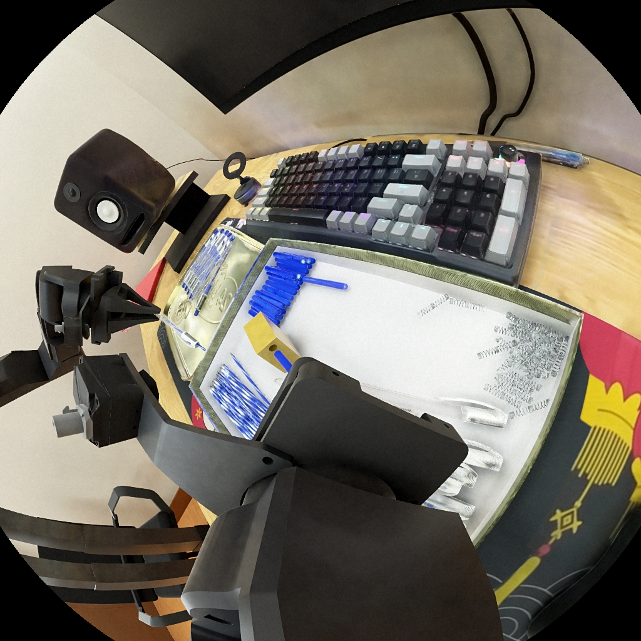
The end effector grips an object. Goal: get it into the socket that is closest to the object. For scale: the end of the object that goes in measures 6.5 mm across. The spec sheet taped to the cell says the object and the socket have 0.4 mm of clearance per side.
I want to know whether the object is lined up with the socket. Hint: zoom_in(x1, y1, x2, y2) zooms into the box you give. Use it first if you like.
zoom_in(240, 290, 340, 390)
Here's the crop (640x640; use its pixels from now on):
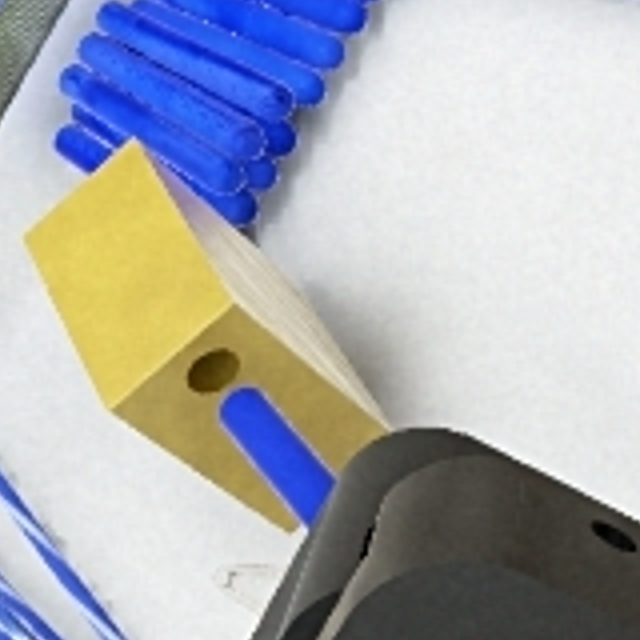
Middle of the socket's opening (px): (213, 371)
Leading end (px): (241, 407)
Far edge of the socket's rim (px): (223, 388)
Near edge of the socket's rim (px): (203, 354)
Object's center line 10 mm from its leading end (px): (278, 452)
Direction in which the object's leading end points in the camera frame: [-0.57, -0.45, 0.69]
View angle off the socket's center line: 48°
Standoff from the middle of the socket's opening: 6.2 mm
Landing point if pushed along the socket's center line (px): (222, 375)
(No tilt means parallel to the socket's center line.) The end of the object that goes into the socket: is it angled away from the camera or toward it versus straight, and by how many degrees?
Away from the camera, 5°
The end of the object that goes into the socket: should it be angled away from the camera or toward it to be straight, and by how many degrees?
Toward the camera, 5°
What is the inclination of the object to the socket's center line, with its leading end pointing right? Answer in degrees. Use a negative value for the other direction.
-7
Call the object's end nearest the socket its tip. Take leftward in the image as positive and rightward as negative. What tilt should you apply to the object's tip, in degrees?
-7°
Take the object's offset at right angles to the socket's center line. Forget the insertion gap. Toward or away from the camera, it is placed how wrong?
Too far away from the camera
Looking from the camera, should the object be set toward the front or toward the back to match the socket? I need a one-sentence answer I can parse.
It should be set toward the front.
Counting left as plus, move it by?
0.8 mm
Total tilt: 8°
